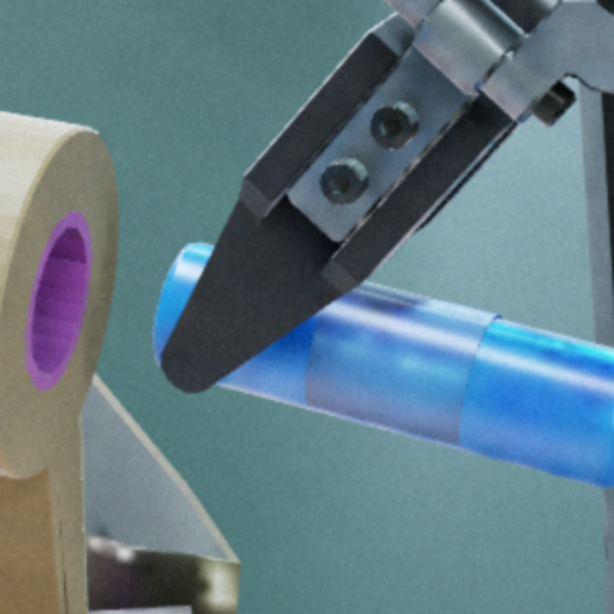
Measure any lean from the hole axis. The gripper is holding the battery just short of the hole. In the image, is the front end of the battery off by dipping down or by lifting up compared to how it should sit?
up
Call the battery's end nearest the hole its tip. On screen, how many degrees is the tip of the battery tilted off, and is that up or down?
3.9°, up
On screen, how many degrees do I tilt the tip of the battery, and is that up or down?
3.9°, down
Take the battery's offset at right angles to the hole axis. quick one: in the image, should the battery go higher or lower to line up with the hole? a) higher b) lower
b
